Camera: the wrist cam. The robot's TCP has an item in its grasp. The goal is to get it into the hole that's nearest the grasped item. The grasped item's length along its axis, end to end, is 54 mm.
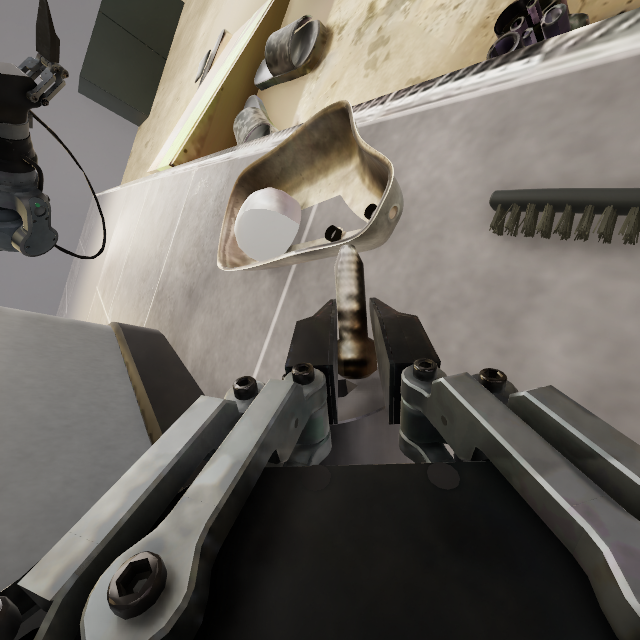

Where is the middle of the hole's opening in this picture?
(332, 388)
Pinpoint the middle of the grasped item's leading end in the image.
(356, 376)
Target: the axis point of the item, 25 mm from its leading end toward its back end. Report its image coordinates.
(352, 317)
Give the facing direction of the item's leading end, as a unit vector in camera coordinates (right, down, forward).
[0.07, 0.99, 0.07]
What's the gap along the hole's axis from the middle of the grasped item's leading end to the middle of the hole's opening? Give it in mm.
4.3 mm
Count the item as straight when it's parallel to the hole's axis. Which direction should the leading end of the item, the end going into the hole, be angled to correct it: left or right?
right
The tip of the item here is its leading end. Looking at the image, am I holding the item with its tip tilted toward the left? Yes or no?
Yes
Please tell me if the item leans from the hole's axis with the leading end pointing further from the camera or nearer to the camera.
Nearer
